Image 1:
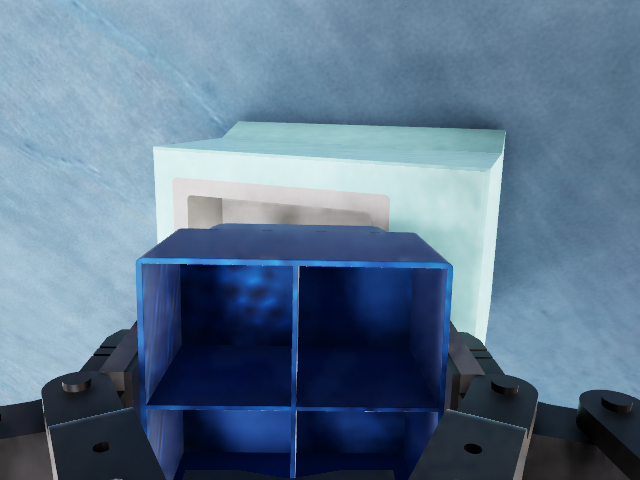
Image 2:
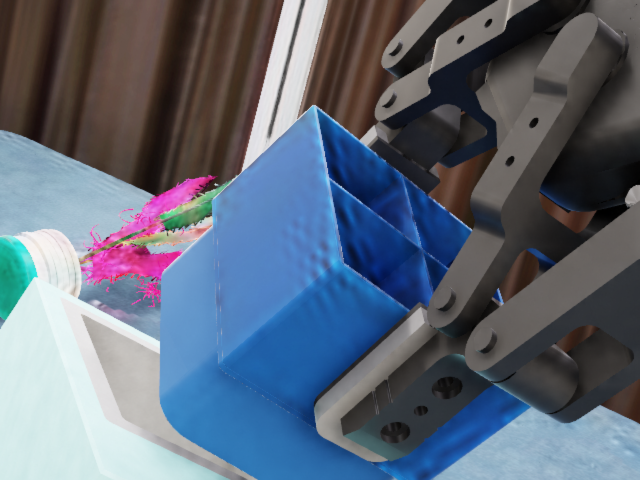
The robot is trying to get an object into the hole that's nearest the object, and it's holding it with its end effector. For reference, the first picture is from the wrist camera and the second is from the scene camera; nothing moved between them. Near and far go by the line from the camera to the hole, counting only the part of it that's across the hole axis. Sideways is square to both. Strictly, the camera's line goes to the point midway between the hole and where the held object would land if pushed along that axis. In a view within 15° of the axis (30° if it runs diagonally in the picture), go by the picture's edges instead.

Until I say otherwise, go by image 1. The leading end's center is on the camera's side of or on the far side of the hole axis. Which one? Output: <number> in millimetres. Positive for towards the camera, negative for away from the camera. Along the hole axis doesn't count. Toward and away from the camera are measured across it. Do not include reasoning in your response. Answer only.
11
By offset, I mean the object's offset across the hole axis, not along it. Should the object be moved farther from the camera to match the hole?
Yes
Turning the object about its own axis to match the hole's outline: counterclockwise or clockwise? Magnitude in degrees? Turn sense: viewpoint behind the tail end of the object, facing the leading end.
Clockwise, 1 deg
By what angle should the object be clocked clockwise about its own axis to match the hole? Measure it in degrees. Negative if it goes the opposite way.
1
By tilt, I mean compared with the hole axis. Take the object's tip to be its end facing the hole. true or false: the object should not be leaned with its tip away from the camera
true
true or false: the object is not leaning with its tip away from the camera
false
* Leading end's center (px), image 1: (297, 320)
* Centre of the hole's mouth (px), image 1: (273, 298)
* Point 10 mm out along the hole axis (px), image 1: (260, 307)
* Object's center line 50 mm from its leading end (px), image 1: (294, 389)
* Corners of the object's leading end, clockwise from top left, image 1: (198, 222), (398, 226), (389, 412), (200, 410)
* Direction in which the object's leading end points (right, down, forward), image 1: [-0.03, -0.18, 0.98]
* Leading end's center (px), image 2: (250, 391)
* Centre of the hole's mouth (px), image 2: (203, 413)
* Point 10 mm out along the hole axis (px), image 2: (224, 382)
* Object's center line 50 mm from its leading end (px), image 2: (392, 272)
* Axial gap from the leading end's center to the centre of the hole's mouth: 15 mm
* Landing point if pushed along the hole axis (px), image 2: (217, 439)
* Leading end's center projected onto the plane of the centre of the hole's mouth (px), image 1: (314, 304)
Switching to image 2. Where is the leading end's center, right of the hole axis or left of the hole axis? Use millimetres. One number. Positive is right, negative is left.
7
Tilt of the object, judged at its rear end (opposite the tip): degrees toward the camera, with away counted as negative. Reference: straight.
18°
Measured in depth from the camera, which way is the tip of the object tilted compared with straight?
Away from the camera
